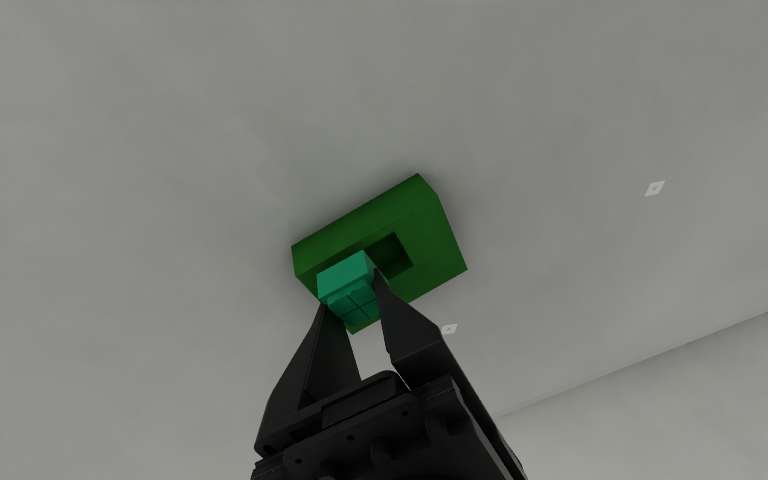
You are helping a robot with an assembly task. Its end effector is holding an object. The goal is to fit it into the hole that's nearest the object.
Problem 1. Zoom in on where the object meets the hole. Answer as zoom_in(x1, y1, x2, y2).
zoom_in(200, 140, 430, 370)
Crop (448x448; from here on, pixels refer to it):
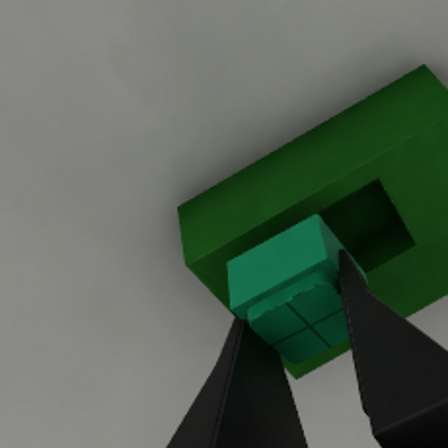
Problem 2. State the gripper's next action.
Swing the object's back end 6 degrees right, pivoting on its leading end. Roll it 3 degrees clockwise, as seen from its back end. Shift the object 20.0 mm right and 7.6 mm away from the camera. Then slide it straight in.
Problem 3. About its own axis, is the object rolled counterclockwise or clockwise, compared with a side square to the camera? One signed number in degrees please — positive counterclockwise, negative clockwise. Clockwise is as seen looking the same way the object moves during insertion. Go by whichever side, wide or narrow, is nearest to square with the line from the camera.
23
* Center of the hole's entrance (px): (353, 238)
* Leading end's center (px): (298, 267)
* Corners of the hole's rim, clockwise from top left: (284, 231), (378, 177), (416, 244), (330, 293)
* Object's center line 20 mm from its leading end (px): (307, 315)
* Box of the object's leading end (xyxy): [226, 212, 365, 316]
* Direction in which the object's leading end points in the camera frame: [-0.20, -0.61, 0.76]
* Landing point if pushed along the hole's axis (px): (290, 245)
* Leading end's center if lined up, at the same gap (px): (363, 259)
